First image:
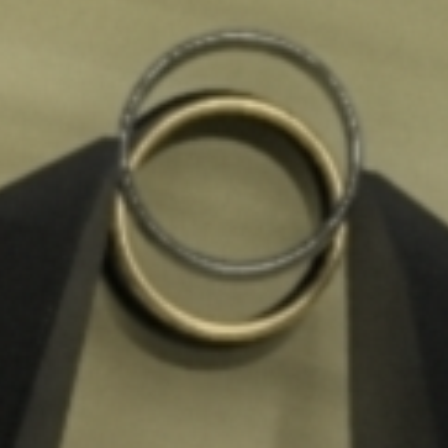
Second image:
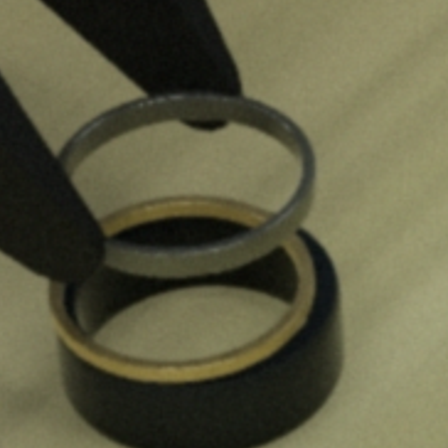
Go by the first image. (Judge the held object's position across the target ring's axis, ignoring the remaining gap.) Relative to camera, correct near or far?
Near
